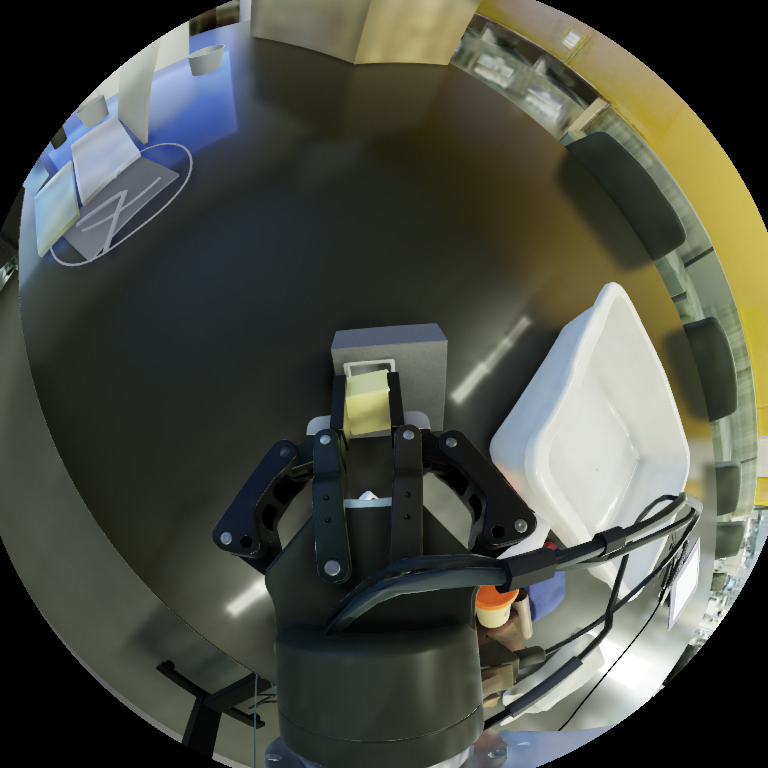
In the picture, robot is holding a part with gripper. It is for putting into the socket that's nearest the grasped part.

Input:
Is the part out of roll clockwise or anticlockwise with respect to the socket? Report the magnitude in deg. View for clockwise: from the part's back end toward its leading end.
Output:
Anticlockwise, 8 deg
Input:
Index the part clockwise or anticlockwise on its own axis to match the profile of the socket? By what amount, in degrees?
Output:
Clockwise, 8 deg
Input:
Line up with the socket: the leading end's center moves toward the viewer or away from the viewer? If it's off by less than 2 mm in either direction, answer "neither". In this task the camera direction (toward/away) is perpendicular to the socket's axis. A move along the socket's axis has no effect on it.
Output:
Away
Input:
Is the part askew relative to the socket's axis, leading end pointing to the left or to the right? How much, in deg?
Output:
0 deg
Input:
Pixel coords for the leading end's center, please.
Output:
[369, 391]
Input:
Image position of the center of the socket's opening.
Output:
[371, 382]
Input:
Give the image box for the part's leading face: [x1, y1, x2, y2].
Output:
[341, 368, 396, 412]
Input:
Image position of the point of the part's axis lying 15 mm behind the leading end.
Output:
[369, 406]
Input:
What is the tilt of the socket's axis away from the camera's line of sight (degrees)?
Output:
31 deg
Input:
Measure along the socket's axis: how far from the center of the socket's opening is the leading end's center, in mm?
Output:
19.5 mm
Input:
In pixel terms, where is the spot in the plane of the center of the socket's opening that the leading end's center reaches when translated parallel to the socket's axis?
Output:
[369, 375]
